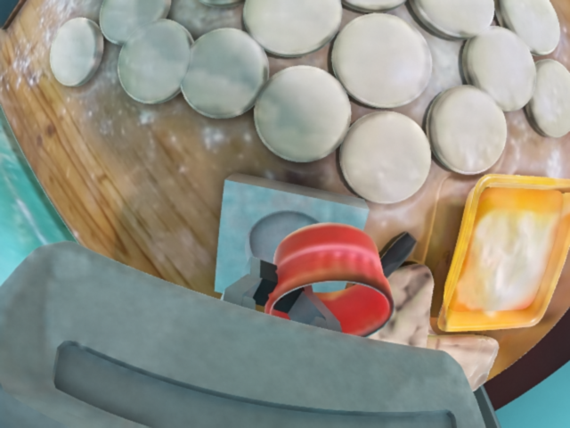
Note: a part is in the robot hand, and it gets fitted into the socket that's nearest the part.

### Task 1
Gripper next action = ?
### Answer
Swing the part's rear end 5° to the left and 18° toward the viewer, pivoting on its leading end. Move the part 27 mm to the left and 18 mm away from the viewer. Then guide it straight in.
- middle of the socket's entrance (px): (288,252)
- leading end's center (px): (326,262)
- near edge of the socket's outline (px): (291,210)
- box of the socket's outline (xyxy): [245, 210, 333, 289]
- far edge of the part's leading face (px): (319,293)
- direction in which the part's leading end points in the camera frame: [0.04, -0.62, 0.78]
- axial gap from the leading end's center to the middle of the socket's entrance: 42 mm
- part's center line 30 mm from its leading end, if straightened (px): (326,289)
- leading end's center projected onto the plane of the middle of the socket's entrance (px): (325,235)
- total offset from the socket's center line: 32 mm
